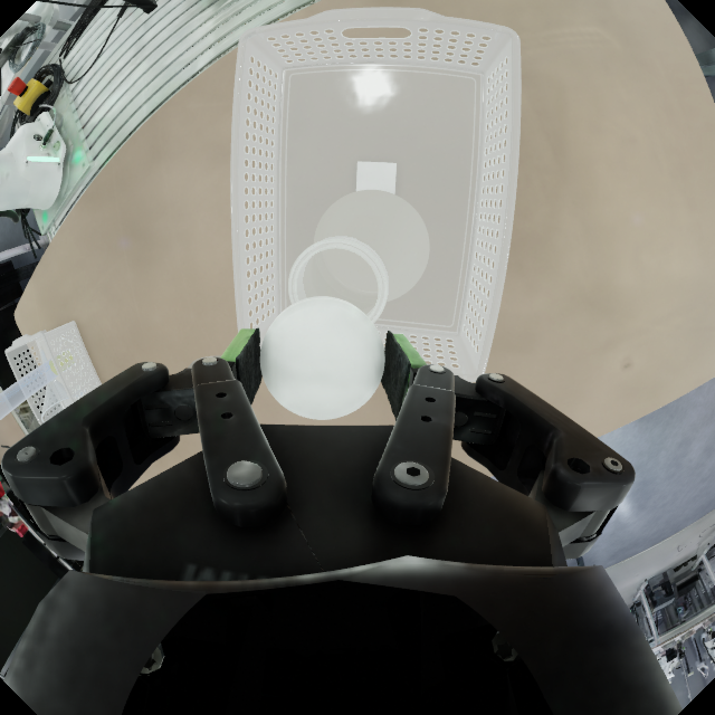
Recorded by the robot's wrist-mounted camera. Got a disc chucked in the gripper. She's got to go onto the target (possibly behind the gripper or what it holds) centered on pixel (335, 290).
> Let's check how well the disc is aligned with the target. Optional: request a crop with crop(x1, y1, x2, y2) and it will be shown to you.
crop(180, 150, 510, 480)
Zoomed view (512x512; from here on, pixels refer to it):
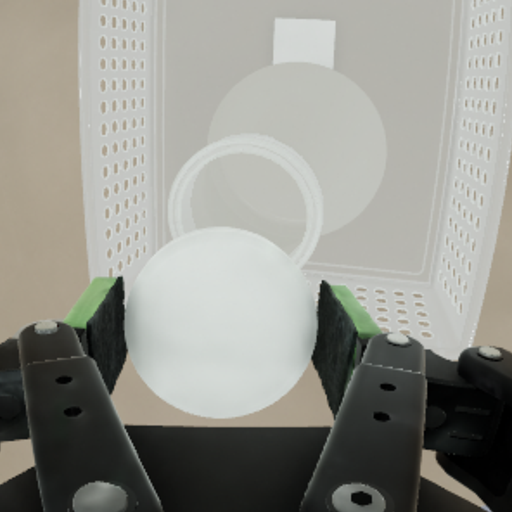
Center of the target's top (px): [241, 217]
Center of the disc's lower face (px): [220, 318]
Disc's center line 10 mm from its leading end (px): [220, 327]
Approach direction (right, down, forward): [0.14, -0.44, 0.89]
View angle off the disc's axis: 15 deg
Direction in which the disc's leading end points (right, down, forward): [-0.11, -0.26, 0.96]
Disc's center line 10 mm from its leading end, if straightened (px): [212, 333]
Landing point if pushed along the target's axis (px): [227, 304]

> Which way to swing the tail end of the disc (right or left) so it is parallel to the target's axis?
Left

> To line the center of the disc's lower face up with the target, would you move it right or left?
Right

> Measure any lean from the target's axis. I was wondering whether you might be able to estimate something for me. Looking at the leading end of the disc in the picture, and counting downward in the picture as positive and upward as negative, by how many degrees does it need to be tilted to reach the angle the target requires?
-11°

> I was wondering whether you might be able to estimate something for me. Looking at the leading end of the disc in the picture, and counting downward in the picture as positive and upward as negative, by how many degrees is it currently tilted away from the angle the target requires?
+11°

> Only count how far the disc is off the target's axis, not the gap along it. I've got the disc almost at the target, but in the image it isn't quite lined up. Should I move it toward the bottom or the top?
top
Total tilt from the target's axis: 18 deg
